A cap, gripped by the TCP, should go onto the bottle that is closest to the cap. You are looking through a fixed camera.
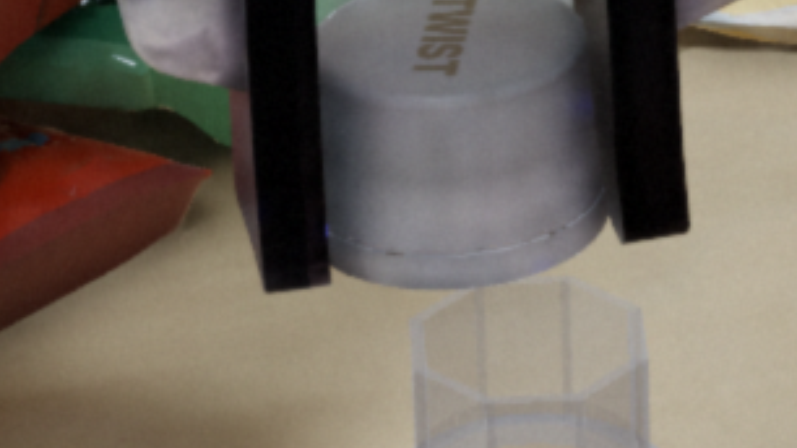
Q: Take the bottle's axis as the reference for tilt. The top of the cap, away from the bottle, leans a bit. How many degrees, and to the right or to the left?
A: 2° to the left
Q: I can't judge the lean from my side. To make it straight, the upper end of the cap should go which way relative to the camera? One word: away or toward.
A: toward
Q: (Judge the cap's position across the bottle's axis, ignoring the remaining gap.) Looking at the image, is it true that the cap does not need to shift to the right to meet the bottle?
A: No
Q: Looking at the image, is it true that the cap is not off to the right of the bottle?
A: Yes
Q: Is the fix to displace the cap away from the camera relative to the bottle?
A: No
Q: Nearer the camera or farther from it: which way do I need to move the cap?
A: Nearer the camera.
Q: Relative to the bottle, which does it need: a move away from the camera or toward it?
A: toward
